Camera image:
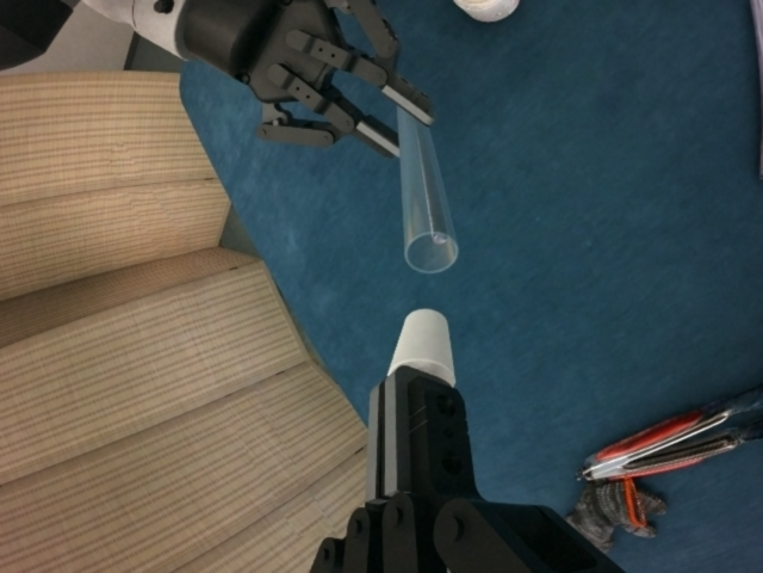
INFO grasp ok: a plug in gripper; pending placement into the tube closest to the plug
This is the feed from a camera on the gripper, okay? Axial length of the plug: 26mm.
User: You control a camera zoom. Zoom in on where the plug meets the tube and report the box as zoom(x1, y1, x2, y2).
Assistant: zoom(340, 200, 580, 440)
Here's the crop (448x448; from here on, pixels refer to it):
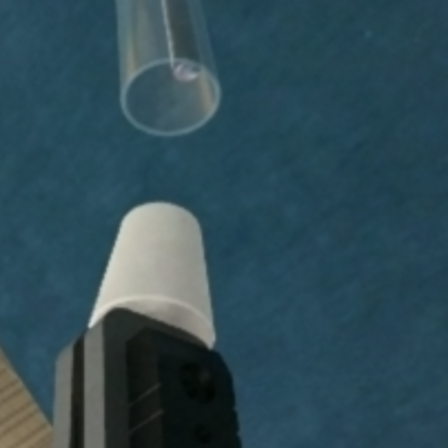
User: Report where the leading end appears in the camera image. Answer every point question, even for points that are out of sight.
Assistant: (160, 229)
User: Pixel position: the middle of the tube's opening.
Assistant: (171, 99)
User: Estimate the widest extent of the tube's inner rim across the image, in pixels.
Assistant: 89
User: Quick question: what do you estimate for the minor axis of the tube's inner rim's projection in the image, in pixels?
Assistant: 69
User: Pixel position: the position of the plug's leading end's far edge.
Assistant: (163, 257)
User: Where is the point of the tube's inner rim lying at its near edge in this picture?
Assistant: (167, 63)
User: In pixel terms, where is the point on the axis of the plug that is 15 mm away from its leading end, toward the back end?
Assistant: (155, 289)
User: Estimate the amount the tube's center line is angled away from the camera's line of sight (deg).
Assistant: 40
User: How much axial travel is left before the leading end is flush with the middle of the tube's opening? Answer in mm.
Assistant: 27.4 mm
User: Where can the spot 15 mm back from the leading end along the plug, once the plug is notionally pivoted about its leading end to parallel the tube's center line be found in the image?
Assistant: (165, 294)
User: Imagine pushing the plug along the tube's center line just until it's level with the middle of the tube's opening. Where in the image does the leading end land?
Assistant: (153, 132)
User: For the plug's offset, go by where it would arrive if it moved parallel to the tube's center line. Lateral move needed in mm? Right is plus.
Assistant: 4.6 mm
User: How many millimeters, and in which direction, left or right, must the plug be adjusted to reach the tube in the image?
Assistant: 4.6 mm, right
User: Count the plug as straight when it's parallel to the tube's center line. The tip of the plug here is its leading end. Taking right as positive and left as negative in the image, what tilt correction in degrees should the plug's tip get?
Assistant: -6°
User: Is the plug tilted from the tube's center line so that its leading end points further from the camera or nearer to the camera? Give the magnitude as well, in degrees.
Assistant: 6° further
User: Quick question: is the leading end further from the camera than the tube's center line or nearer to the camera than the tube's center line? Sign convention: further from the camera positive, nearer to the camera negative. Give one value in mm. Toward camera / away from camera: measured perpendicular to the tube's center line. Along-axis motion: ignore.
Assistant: 8.6
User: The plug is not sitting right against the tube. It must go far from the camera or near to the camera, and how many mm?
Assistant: Near to the camera, by 8.6 mm.
